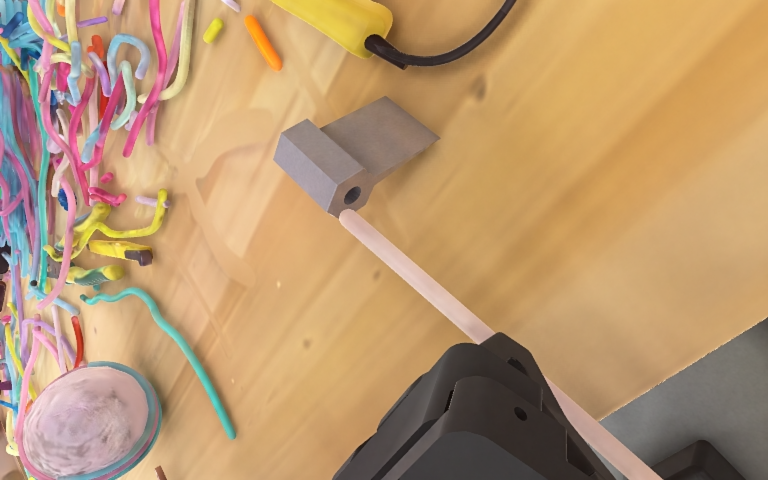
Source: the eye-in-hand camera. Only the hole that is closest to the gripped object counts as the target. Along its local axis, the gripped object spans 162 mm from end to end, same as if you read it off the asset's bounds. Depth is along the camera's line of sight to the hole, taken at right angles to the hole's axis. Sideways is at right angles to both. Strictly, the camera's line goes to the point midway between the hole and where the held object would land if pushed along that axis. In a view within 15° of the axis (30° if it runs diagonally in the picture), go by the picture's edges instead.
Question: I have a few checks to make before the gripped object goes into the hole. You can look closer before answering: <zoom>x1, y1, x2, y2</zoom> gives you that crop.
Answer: <zoom>290, 160, 390, 260</zoom>
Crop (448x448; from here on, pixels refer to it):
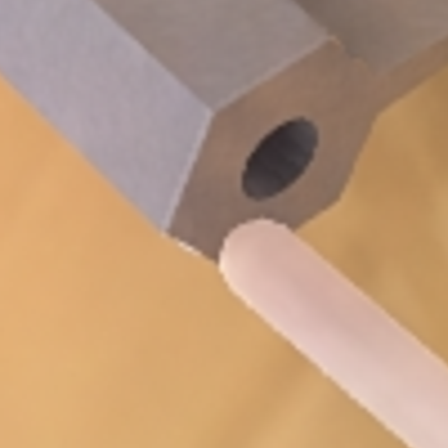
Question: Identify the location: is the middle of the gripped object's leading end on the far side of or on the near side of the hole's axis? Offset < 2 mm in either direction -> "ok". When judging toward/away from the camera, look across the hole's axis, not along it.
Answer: near side
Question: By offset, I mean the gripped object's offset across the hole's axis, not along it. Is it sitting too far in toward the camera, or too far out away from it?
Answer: Too far in toward the camera
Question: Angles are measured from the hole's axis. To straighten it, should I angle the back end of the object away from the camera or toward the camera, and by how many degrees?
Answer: Toward the camera, 11 degrees
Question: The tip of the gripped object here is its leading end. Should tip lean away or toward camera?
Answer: away
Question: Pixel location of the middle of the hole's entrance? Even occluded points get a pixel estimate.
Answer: (280, 159)
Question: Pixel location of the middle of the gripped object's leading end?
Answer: (234, 236)
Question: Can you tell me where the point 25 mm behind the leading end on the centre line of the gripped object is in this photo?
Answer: (431, 410)
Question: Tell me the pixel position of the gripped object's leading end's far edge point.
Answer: (243, 244)
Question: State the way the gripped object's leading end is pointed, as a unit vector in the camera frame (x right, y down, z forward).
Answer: [-0.73, -0.64, 0.25]
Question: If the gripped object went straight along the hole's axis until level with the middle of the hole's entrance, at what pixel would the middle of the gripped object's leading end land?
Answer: (205, 209)
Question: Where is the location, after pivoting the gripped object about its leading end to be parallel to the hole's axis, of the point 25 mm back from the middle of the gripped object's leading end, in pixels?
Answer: (410, 407)
